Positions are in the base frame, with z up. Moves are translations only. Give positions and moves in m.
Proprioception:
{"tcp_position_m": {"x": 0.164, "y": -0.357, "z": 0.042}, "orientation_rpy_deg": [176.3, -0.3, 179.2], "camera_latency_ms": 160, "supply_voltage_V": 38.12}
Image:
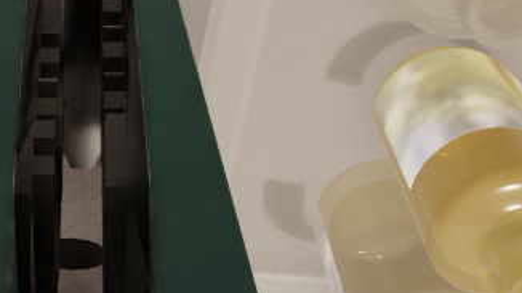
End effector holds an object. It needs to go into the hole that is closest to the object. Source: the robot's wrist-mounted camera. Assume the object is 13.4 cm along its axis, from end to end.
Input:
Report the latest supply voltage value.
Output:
38.12 V
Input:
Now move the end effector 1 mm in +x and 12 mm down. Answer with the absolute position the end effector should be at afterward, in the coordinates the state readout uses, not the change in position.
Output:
{"x": 0.165, "y": -0.357, "z": 0.030}
